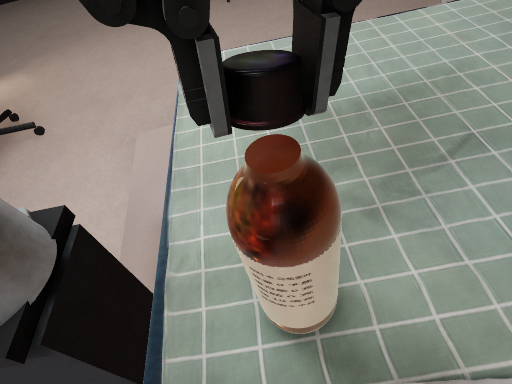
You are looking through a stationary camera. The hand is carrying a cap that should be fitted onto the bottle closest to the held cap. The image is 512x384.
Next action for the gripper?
Swing the cap's rear end 5.6 degrees left and 12.3 degrees toward the camera, pivoting on its lower end. Then guide it straight on.

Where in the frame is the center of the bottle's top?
[272, 152]

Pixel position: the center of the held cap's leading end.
[264, 112]

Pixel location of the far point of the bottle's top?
[268, 134]

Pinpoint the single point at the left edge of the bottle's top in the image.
[244, 158]

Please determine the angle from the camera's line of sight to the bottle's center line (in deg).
48.0 degrees

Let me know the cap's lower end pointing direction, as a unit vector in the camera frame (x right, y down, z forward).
[0.09, 0.80, 0.59]

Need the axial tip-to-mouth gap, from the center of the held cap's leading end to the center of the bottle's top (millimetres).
22 mm

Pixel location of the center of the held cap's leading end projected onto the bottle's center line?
[265, 112]

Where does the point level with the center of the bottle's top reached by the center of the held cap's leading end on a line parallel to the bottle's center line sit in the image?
[271, 152]
